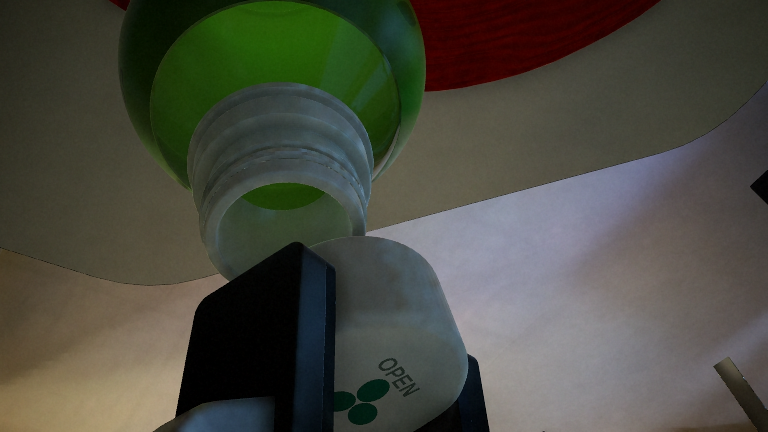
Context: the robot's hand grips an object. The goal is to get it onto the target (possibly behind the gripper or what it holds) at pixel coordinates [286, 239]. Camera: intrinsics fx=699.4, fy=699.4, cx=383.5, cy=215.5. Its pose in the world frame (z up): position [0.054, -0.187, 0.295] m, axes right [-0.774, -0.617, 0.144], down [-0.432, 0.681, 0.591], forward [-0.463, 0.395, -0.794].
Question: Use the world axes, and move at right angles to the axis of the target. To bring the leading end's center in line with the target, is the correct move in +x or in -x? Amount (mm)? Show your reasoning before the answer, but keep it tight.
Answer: Move right ≈ -8.3 mm, along [-0.77, -0.64, 0.00]
Move away from the camera ≈ -10.3 mm, along [-0.64, 0.77, 0.00]
x: -8.3 × -0.77 + -10.3 × -0.64 = 13.0 mm
So: +x, 13.0 mm

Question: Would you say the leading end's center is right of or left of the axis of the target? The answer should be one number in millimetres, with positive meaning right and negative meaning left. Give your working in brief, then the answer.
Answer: Leading end at (346, 306), target at (286, 239)
Gap along the axis ≈ 5.7 mm
Pushed straight on, it lands at (343, 282)
Its miss has a component of 52.5 px right
Scale that way ≈ 6.31 px/mm
Offset = 52.5 / 6.31 = 8.3 mm
So: +8.3

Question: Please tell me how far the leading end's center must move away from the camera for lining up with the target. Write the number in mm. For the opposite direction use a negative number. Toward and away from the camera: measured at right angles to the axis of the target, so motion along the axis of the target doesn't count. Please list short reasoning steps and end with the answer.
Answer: Leading end at (346, 306), target at (286, 239)
Gap along the axis ≈ 5.7 mm
Pushed straight on, it lands at (343, 282)
Its miss has a component of 49.3 px away from the camera
Scale that way ≈ 4.8 px/mm
Offset = 49.3 / 4.8 = 10.3 mm
So: -10.3

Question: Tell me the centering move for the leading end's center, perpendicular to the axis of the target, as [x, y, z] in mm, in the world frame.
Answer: [13.0, -2.6, 0.0]

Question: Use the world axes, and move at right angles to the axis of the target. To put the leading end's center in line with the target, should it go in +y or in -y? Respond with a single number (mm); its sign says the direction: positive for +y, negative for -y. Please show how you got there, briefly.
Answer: Move right ≈ -8.3 mm, along [-0.77, -0.64, 0.00]
Move away from the camera ≈ -10.3 mm, along [-0.64, 0.77, 0.00]
y: -8.3 × -0.64 + -10.3 × 0.77 = -2.6 mm
So: -2.6

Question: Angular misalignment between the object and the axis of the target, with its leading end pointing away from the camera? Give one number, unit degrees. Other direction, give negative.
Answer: -1

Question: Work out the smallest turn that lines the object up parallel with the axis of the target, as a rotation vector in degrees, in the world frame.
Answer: [-2, 4, 0]
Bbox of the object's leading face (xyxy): [251, 231, 438, 370]
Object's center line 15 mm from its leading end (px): (365, 380)
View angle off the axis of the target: 38°
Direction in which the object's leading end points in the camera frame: [-0.21, -0.60, 0.77]
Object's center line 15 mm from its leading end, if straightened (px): (357, 380)
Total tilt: 4°
